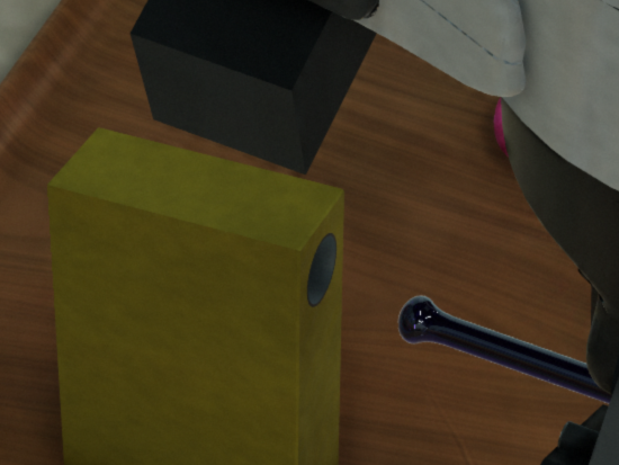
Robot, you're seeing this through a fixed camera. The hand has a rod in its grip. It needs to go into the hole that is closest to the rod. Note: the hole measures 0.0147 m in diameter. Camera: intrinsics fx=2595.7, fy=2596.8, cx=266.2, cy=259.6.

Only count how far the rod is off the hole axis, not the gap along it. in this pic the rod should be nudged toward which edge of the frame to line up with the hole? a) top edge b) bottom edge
a
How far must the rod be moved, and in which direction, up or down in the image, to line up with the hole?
4.5 mm up
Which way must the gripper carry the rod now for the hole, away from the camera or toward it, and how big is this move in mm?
Away from the camera, 2.3 mm.
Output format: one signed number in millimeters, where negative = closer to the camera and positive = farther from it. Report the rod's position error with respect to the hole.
-2.3
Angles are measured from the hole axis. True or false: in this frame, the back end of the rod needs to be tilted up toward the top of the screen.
True
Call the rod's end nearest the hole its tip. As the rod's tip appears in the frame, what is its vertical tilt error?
Tip tilted up
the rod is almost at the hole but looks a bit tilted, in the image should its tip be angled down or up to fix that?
its tip should be angled down.
